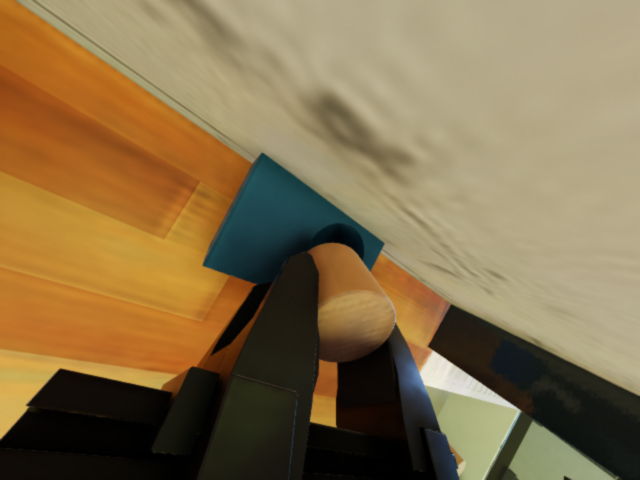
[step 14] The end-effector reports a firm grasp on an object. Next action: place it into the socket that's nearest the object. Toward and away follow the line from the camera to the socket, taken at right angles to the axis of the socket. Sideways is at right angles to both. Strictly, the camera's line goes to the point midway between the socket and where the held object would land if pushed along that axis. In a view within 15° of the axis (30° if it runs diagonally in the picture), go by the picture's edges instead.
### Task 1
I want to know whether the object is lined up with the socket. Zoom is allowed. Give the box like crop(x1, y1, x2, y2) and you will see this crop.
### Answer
crop(250, 210, 430, 390)
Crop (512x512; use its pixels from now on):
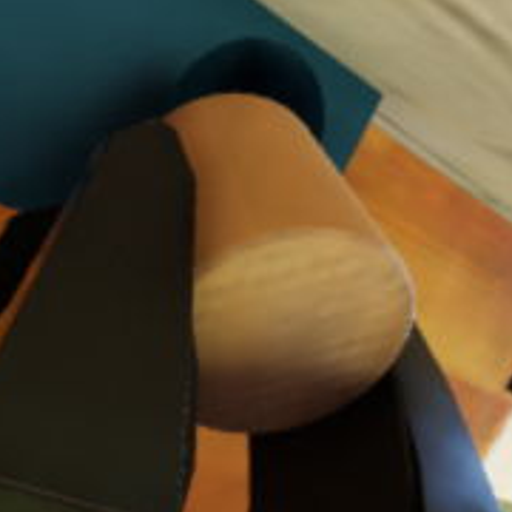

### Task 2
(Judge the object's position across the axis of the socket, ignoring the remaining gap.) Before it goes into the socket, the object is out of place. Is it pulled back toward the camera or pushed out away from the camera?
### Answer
Pulled back

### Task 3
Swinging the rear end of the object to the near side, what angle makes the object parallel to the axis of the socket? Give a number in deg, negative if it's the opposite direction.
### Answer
-3.2

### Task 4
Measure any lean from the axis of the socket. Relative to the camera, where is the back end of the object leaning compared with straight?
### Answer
Toward the camera

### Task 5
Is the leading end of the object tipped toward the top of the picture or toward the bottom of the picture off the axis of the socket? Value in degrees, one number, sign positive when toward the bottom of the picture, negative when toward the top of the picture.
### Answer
-17.9

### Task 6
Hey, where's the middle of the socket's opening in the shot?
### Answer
x=247, y=130

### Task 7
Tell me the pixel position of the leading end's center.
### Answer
x=222, y=179

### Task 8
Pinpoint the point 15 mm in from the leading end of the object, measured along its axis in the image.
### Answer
x=249, y=249

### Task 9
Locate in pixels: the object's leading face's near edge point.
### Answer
x=147, y=130

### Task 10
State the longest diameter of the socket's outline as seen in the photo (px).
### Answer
188

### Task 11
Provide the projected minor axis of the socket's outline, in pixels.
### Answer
157

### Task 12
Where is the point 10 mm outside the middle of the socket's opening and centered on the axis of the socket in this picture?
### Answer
x=281, y=150

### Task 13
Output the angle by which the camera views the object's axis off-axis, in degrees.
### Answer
37.0

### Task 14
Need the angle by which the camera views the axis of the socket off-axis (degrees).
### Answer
33.8

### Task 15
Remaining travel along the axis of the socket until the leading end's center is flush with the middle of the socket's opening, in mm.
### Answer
5.4 mm

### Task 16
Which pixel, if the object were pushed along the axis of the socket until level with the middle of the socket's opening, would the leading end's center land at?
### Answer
x=207, y=167

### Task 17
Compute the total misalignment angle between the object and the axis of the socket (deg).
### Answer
18.2

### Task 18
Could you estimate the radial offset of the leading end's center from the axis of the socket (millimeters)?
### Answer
8.6
